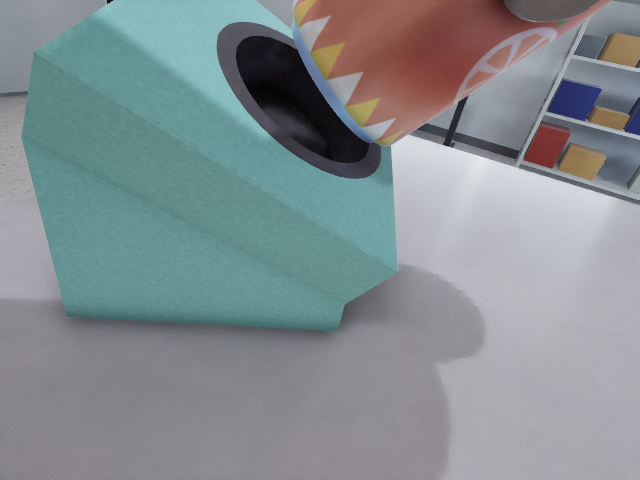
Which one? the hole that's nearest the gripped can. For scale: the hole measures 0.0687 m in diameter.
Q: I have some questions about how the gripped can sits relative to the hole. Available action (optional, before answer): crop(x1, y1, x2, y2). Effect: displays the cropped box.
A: crop(150, 0, 500, 350)
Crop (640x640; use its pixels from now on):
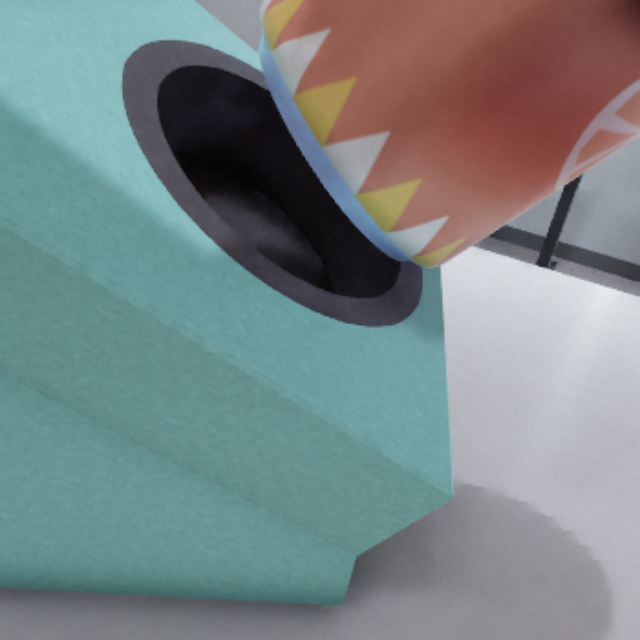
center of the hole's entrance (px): (292, 179)
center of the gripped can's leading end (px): (337, 156)
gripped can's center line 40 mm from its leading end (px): (495, 32)
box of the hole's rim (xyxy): [157, 65, 400, 297]
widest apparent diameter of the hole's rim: 308 px
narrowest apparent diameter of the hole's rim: 133 px
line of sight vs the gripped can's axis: 79°
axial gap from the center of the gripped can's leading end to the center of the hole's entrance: 10.5 mm
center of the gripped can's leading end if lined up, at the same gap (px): (319, 144)
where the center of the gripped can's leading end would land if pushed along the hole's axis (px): (309, 190)

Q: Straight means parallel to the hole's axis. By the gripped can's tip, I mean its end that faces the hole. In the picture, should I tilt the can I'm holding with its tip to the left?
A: No

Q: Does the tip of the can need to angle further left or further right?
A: Further right

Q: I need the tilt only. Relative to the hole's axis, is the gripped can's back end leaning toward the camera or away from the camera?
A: away

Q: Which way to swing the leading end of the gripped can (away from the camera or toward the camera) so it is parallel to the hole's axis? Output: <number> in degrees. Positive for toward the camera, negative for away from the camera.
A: -10
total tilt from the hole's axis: 16°
